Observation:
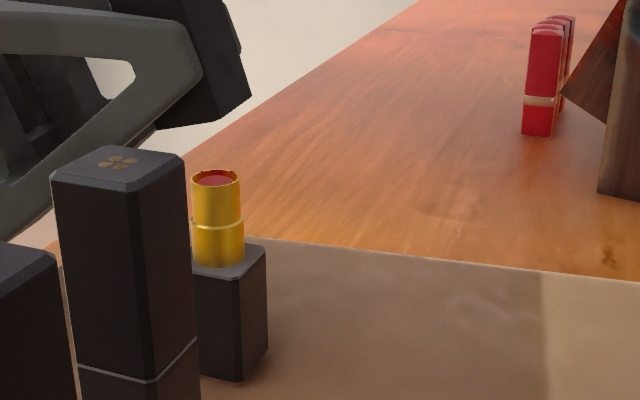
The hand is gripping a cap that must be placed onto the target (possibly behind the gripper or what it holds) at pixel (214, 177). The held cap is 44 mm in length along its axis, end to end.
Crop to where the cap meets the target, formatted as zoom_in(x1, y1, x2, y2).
zoom_in(50, 0, 330, 280)
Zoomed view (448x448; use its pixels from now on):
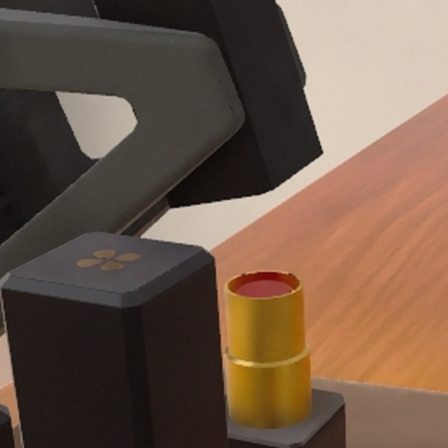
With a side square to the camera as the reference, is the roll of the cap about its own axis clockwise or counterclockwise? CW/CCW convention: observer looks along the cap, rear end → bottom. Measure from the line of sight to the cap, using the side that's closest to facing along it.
Clockwise
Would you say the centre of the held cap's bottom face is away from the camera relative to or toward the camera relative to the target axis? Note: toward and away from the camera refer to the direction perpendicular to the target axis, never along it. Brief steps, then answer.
Bottom at (246,179), target at (263,284)
Gap along the axis ≈ 17.3 mm
Pushed straight on, it lands at (252,278)
Its miss has a component of 6.8 px away from the camera
Scale that way ≈ 2.11 px/mm
Offset = 6.8 / 2.11 = 3.2 mm
Answer: Away
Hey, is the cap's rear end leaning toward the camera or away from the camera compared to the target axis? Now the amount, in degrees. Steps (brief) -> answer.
If it were straight, the cap would be seen about 74° from end-on
It's seen about 78° from end-on
Its rear end leans 78 - 74 = 4° away from the camera, so its bottom points toward the camera
Answer: 4 degrees away
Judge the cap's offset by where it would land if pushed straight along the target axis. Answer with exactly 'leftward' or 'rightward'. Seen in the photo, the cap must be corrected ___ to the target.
rightward
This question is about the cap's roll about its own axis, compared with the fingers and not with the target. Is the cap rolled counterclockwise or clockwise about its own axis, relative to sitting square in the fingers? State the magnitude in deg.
2 degrees clockwise
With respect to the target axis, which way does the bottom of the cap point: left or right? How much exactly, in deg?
15 degrees right
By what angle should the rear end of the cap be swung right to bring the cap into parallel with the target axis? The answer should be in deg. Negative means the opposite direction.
+15
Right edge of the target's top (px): (303,282)
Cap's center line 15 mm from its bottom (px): (217,92)
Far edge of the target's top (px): (263,270)
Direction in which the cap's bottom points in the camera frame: [0.27, 0.90, 0.36]
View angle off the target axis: 69 degrees
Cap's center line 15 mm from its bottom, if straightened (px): (241,89)
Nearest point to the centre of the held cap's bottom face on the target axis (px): (258,185)
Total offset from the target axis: 3.7 mm
